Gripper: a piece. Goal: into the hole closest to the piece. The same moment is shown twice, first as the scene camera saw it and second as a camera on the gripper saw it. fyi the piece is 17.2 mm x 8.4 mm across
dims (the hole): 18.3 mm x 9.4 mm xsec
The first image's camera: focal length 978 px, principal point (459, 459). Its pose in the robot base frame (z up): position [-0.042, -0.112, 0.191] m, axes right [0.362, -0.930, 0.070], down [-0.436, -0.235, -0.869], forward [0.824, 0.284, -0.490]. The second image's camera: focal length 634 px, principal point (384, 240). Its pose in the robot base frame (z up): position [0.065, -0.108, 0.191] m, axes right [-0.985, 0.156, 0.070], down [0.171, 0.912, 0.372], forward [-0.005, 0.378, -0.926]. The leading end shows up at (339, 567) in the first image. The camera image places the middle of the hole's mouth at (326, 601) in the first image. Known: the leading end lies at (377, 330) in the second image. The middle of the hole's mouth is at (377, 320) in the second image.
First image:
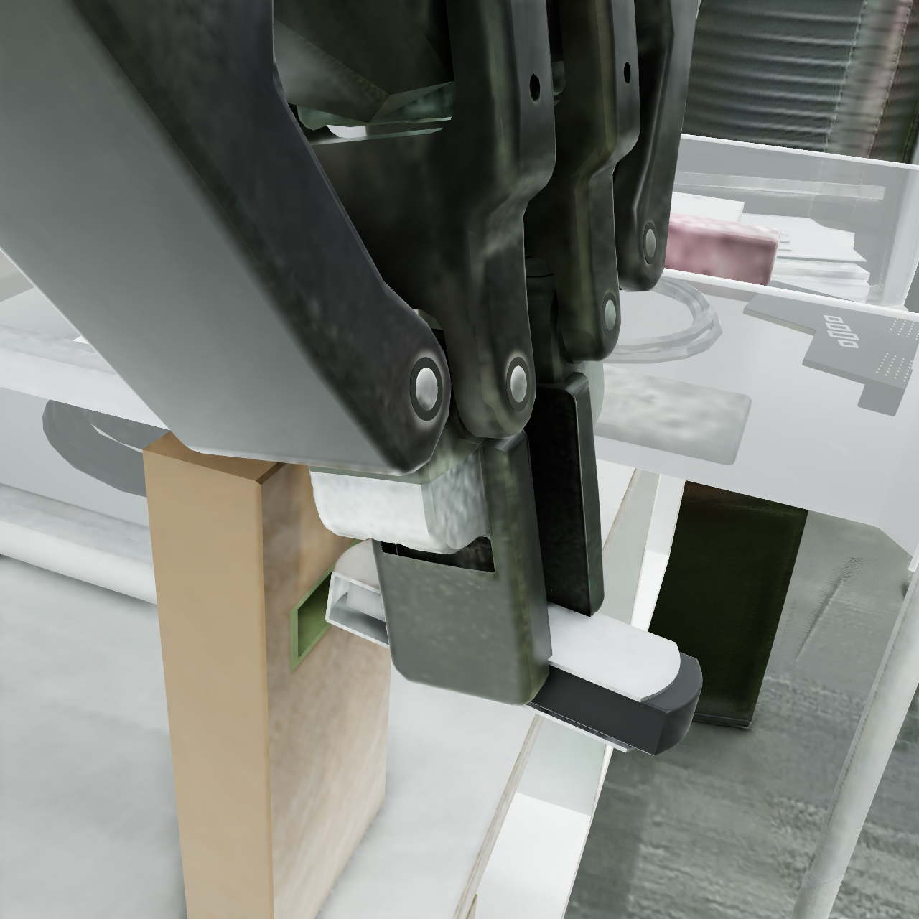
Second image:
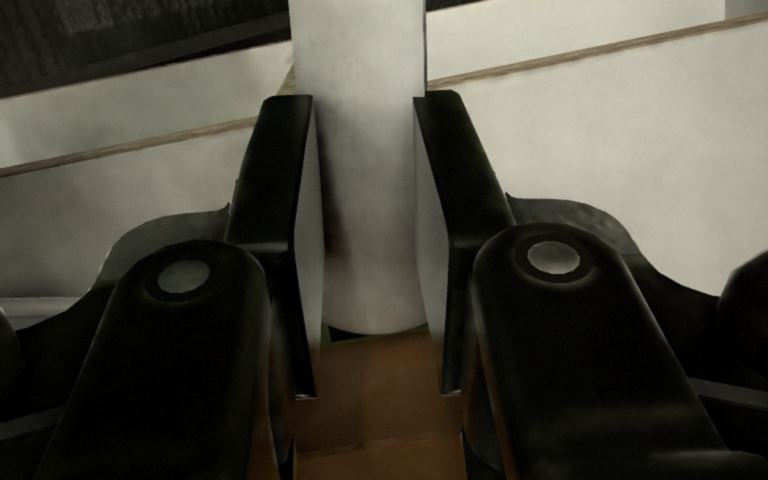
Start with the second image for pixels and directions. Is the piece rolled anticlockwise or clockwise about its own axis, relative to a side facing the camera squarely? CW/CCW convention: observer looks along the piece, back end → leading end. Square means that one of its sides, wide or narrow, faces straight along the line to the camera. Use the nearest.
Clockwise
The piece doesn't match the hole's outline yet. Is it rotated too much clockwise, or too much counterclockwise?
It's rotated too much clockwise.
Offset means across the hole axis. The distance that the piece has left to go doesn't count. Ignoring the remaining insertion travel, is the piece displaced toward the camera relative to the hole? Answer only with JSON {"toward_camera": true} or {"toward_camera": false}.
{"toward_camera": true}
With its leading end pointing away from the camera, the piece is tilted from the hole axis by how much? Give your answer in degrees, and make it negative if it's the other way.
-1
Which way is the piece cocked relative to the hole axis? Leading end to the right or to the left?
Left
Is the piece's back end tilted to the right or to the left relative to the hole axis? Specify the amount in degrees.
Right, 7 degrees
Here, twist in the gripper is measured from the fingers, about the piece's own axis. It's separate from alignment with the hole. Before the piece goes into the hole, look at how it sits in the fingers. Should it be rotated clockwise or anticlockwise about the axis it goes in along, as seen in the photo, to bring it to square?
It should be rotated anticlockwise.
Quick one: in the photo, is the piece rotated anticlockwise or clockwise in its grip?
It's rotated clockwise in its grip.
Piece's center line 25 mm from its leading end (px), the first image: (484, 627)
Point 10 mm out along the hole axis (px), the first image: (384, 618)
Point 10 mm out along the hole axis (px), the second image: (367, 268)
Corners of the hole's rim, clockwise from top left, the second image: (325, 315), (426, 298), (433, 324), (324, 343)
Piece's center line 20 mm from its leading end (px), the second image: (371, 212)
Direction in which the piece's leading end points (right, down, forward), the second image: [0.04, 0.93, 0.35]
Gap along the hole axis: 2 mm
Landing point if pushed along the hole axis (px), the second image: (379, 341)
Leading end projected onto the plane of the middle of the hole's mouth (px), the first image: (327, 563)
